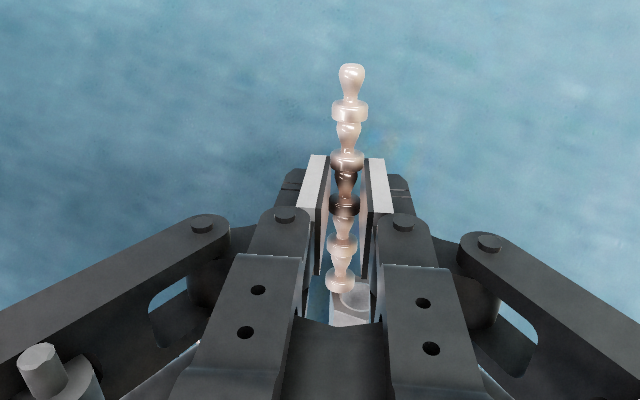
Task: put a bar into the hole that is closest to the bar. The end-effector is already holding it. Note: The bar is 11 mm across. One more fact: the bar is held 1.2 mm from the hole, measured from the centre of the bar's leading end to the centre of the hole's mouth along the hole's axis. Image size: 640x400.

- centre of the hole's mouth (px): (360, 296)
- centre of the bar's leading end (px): (339, 284)
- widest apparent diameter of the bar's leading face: 29 px
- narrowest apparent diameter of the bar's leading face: 18 px
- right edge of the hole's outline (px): (378, 298)
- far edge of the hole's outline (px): (360, 283)
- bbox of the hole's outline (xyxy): [341, 283, 378, 309]
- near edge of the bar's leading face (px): (338, 294)
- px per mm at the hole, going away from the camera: 1.9
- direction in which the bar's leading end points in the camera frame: [-0.02, 0.89, 0.45]
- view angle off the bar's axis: 51.4°
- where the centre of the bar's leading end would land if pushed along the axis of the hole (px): (339, 287)

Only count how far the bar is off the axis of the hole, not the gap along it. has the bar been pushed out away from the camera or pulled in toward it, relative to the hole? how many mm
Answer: pushed out away from the camera, 4.0 mm

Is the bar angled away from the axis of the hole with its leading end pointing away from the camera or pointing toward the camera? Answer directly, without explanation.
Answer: toward

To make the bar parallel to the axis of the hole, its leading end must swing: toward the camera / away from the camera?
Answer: away
